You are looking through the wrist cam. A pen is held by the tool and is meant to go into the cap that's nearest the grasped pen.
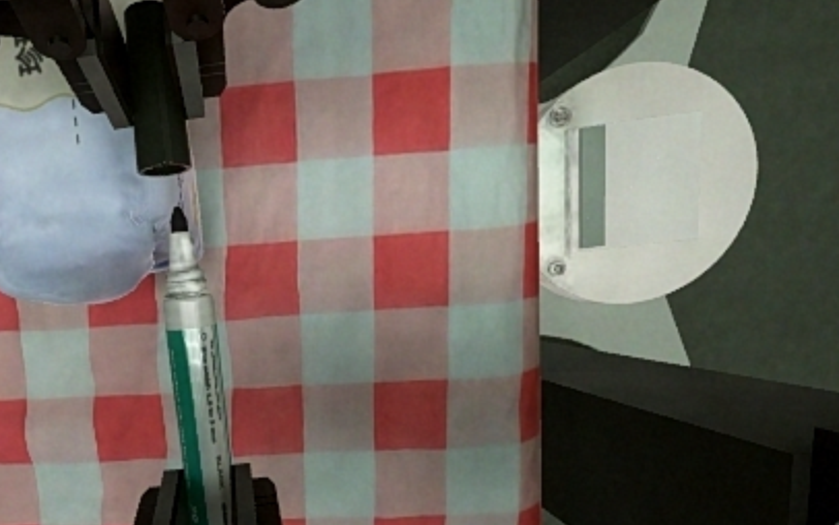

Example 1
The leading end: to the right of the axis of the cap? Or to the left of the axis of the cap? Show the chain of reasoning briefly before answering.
Leading end at (176, 206), cap at (164, 170)
Gap along the axis ≈ 11.0 mm
Pushed straight in, it lands at (172, 167)
Its miss has a component of 8.0 px to the right
Scale that way ≈ 3.39 px/mm
Offset = 8.0 / 3.39 = 2.4 mm
Answer: right

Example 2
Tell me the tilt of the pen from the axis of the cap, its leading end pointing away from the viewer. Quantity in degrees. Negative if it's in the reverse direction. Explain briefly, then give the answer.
If it were straight, the pen would be seen about 82° from end-on
It's seen about 84° from end-on
Its rear end leans 84 - 82 = 2° away from the viewer, so its leading end points toward the viewer
Answer: -2
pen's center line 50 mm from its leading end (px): (196, 372)
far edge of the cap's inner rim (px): (165, 175)
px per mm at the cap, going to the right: 3.4
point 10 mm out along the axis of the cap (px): (168, 205)
